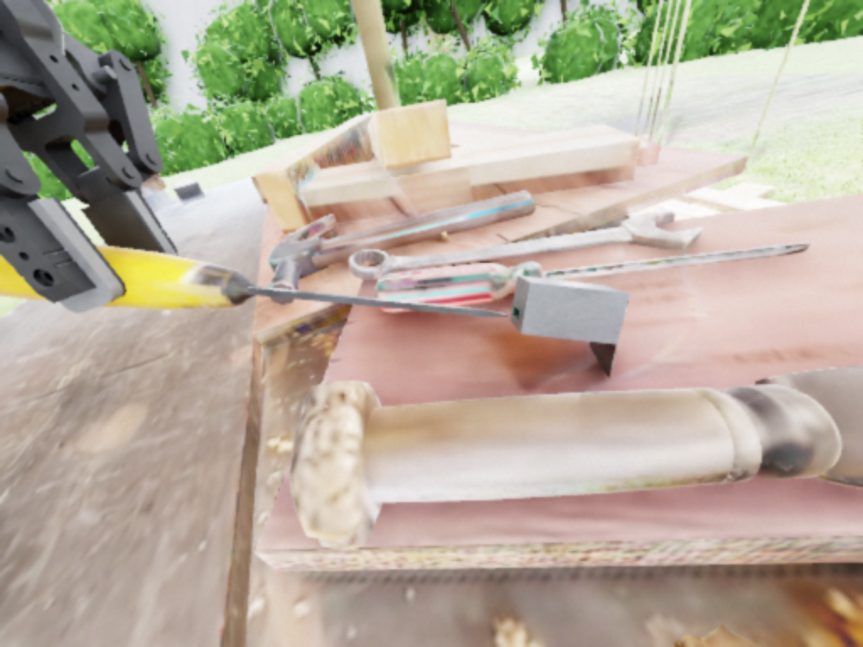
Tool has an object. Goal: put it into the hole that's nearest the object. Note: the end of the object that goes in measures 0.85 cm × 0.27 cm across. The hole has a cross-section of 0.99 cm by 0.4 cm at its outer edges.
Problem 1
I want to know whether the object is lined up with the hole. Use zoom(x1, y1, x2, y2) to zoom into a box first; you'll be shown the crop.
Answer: zoom(400, 240, 570, 410)
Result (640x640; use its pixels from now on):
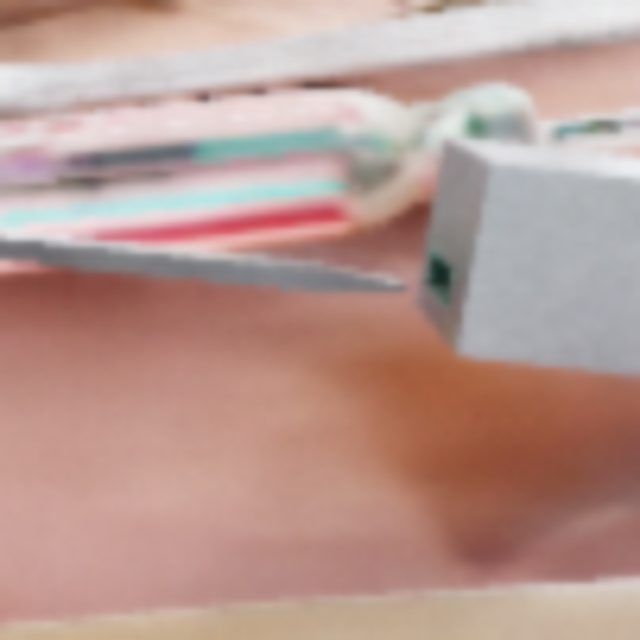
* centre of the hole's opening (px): [439, 277]
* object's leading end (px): [398, 284]
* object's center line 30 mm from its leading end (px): [135, 259]
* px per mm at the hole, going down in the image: 8.9
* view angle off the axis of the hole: 75 degrees
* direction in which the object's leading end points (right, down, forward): [1.00, 0.10, 0.00]
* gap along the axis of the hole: 4.3 mm
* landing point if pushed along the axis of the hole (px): [436, 288]
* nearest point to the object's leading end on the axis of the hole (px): [401, 272]
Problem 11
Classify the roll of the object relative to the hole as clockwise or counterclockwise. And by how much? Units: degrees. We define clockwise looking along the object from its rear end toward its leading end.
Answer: Unclear from this view: somewhere between 18 degrees clockwise and 22 degrees counterclockwise. A closer look or another angle would help.
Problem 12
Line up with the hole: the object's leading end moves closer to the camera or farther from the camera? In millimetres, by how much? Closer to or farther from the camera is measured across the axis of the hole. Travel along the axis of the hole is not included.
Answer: Hard to tell from this view: probably between 5.0 mm closer and 7.0 mm farther. A closer look or another angle would help.
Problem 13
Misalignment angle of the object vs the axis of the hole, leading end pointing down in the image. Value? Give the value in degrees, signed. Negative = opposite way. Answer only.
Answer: -1
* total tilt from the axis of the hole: 1 degree
